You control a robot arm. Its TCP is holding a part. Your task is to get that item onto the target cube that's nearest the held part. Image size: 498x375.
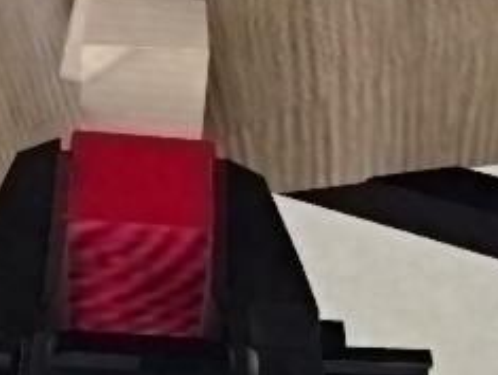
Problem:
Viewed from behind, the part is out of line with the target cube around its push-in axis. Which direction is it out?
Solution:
Clockwise
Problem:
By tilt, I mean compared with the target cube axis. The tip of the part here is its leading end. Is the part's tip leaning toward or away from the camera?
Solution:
It's leaning away from the camera.
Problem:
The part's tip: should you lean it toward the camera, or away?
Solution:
toward
